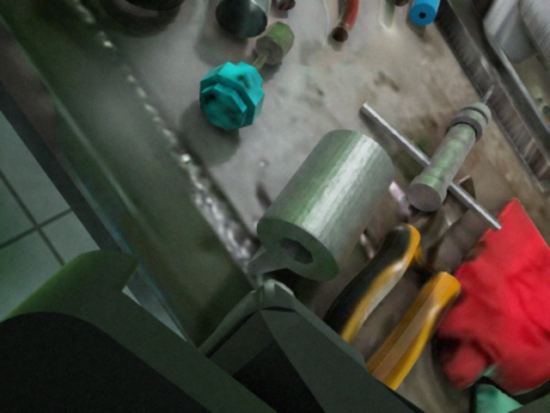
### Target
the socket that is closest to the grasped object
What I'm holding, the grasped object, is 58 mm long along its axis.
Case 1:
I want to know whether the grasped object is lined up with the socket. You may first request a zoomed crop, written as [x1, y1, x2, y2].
[230, 210, 360, 340]
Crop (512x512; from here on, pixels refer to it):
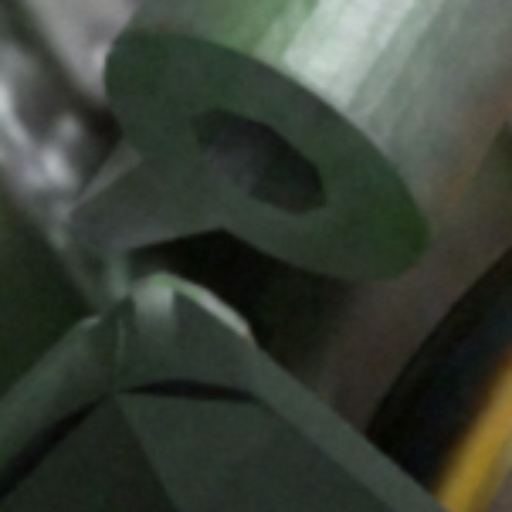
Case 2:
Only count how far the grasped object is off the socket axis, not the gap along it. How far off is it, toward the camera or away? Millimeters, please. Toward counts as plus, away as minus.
+4.4 mm
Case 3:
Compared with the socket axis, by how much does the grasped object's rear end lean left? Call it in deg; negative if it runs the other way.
-1
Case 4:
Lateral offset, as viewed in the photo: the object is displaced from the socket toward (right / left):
Right
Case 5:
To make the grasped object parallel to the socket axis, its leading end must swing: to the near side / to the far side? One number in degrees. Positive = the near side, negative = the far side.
-1
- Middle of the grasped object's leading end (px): [201, 312]
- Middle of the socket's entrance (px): [257, 162]
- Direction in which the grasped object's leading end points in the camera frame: [0.52, -0.71, 0.47]
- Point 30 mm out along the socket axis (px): [77, 431]
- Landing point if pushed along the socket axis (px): [298, 163]
